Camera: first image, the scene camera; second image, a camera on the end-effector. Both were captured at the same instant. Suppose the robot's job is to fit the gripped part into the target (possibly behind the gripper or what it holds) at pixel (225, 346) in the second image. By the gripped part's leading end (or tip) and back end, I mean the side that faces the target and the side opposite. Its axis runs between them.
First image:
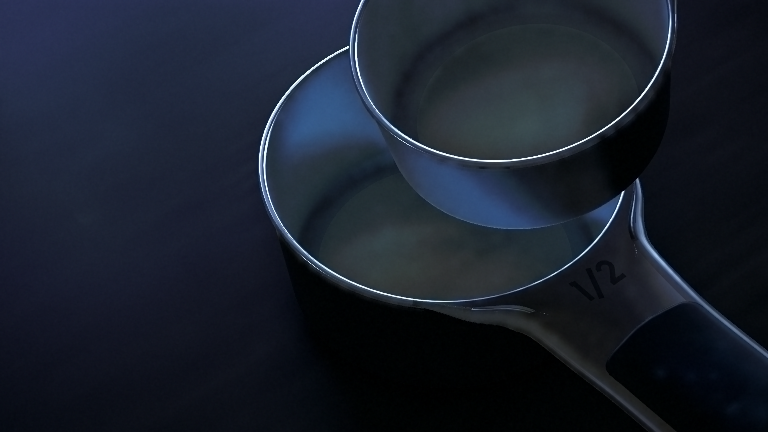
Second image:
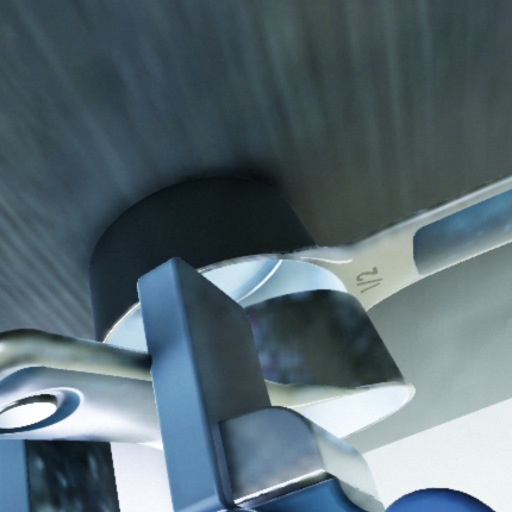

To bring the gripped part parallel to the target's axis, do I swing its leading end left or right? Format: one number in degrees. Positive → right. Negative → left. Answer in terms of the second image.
0

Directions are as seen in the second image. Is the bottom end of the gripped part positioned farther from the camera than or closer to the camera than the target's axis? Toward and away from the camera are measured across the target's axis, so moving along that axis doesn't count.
Closer

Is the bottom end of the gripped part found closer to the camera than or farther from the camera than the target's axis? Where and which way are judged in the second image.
Closer

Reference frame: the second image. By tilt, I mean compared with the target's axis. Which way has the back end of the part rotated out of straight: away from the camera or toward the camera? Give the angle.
Away from the camera, 11°

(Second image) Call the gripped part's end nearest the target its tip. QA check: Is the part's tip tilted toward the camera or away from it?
The tip is tilted 11° toward the camera.

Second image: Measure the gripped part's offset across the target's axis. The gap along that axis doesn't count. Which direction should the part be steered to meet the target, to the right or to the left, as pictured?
It should be steered to the left.
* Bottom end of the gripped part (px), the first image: (527, 114)
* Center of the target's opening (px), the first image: (444, 155)
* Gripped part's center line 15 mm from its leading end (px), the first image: (517, 66)
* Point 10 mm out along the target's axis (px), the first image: (444, 120)
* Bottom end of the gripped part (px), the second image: (254, 342)
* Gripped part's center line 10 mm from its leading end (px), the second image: (268, 378)
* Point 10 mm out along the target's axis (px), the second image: (236, 376)
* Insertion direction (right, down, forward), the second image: [-0.24, -0.81, 0.54]
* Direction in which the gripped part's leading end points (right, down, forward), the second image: [-0.30, -0.88, 0.37]
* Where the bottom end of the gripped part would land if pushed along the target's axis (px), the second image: (241, 310)
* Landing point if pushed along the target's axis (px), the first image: (525, 149)

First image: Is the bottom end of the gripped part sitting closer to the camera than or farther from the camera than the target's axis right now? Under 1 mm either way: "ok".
Farther

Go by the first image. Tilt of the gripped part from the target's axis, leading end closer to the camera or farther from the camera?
Farther

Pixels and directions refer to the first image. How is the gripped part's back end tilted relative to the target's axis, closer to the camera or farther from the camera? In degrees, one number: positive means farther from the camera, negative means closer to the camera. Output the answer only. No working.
-7
